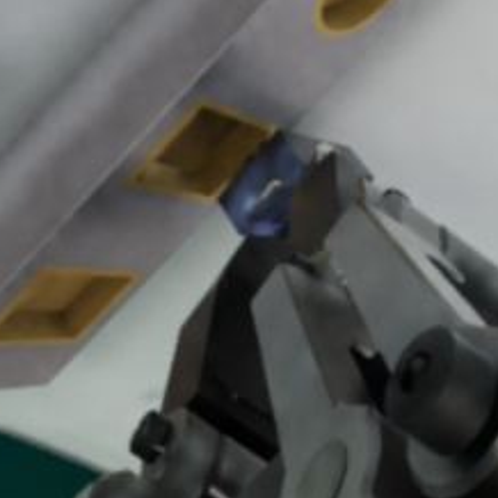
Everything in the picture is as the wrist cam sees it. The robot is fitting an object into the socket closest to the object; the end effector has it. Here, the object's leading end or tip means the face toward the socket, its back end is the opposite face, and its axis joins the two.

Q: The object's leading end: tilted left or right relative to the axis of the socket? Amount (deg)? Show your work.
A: Leading end at (286, 172)
10 mm back along its center line: (313, 209)
If it were straight, that would be at (315, 209)
The difference has a component of 1.9 px left
At about 5.15 px/mm, that's 1.9 / 5.15 = 0.4 mm
Its back end leans asin(0.4 / 10) = 2° that way, so its leading end points right
Answer: 2° right
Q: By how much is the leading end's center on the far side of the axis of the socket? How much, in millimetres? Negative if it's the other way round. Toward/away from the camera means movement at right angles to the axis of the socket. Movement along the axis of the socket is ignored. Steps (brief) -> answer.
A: Leading end at (286, 172), socket at (207, 155)
Gap along the axis ≈ 11.6 mm
Pushed straight in, it lands at (255, 131)
Its miss has a component of 10.9 px to the far side
Scale that way ≈ 2.3 px/mm
Offset = 10.9 / 2.3 = 4.7 mm
Answer: 4.7
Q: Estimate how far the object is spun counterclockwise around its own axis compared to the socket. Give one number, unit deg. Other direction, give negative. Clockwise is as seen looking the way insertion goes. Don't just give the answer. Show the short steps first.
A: Across its leading end, its midline runs from (257, 204) to (316, 138)
Matched to the socket, that would run from (254, 204) to (318, 139)
So it's rolled about 7° counterclockwise
Answer: 7
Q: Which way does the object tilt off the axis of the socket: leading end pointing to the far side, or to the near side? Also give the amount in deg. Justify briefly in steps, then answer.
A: If it were straight, the object would be seen about 66° from end-on
It's seen about 62° from end-on
Its back end leans 66 - 62 = 4° to the near side, so its leading end points to the far side
Answer: 4° to the far side
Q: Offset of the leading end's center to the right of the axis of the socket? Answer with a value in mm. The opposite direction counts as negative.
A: 10.7
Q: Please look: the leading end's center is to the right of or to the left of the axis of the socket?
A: right
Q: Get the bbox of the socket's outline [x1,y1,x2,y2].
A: [134, 106, 271, 196]
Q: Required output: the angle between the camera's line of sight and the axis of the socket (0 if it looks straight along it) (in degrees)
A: 61
